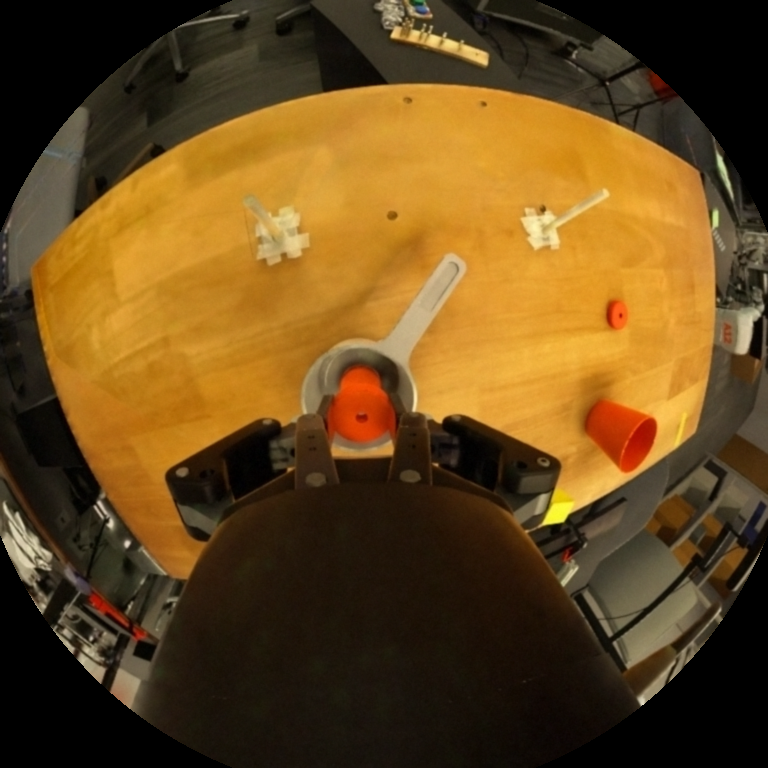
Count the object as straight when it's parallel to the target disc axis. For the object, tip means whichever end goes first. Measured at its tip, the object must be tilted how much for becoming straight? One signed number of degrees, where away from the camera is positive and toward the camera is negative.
+7°
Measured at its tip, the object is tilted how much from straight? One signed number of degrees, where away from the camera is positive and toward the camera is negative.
-7°
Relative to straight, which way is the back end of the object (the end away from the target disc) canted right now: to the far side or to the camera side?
Far side
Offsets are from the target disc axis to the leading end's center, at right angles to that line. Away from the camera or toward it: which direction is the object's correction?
Away from the camera.
